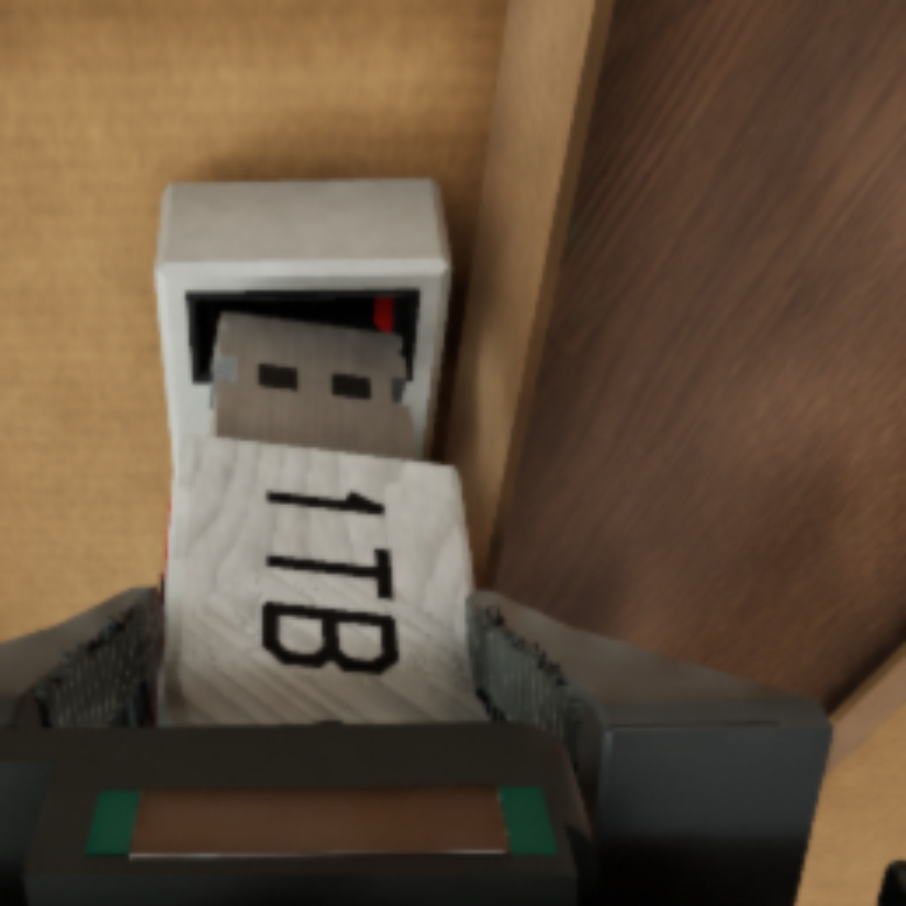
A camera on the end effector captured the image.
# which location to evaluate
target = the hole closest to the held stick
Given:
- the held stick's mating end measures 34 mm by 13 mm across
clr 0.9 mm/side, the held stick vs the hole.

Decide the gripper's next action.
Turn the held stick 10° counterclockwise, as seen from its back end. Then push it straight in.

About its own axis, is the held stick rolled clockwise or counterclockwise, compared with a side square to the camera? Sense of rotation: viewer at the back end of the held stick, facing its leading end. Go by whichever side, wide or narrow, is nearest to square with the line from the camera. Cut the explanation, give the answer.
clockwise

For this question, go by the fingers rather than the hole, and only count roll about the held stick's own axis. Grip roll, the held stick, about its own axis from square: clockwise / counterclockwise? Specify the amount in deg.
12° clockwise
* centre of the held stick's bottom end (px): (305, 345)
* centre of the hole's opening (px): (302, 337)
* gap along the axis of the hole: 2.2 mm
